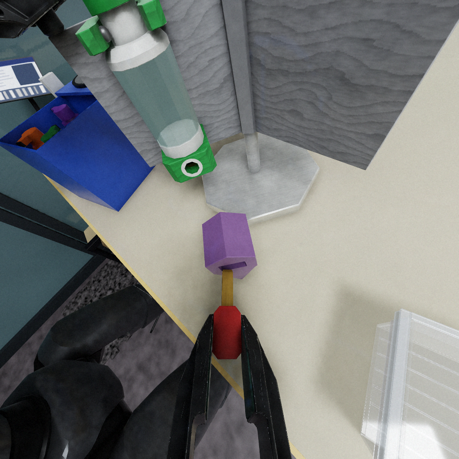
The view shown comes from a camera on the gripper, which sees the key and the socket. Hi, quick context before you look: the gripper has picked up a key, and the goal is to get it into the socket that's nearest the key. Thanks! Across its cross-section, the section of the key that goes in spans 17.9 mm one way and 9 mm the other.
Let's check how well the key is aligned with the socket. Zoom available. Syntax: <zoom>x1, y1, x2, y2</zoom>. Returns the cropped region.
<zoom>160, 240, 280, 360</zoom>
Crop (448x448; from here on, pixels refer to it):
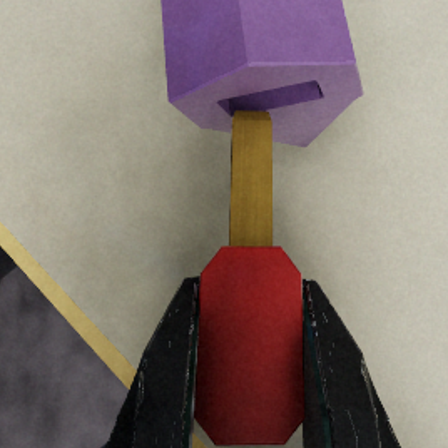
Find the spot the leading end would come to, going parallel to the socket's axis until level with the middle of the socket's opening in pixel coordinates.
(250,102)
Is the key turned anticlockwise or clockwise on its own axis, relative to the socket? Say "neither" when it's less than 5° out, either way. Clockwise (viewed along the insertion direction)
clockwise
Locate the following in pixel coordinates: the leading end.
(251,111)
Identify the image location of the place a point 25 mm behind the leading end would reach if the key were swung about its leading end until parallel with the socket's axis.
(268,228)
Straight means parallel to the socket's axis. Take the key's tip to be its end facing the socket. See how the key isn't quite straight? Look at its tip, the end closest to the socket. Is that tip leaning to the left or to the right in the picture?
Right
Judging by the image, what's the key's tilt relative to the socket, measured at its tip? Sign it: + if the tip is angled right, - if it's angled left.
8.3°
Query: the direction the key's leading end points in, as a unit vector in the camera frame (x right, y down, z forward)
[0.00, -0.87, 0.50]
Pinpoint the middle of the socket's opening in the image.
(271,99)
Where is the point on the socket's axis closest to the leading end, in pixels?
(273,108)
